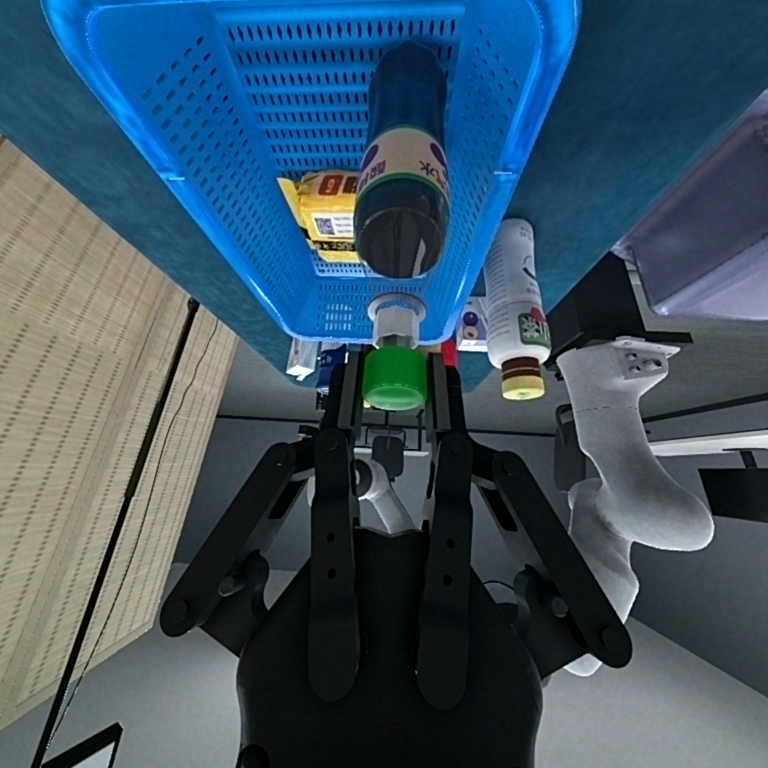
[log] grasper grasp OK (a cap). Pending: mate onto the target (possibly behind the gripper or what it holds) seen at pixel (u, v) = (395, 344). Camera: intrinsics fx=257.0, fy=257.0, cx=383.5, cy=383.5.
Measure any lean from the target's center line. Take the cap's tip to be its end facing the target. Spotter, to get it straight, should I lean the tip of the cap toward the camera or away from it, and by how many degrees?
Toward the camera, 9°

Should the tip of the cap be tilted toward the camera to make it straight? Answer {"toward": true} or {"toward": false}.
{"toward": true}

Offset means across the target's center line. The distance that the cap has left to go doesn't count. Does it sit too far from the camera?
No.

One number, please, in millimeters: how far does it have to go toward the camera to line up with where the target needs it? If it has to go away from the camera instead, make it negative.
-7.6 mm

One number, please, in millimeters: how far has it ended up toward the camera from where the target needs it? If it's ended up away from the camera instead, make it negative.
+7.6 mm
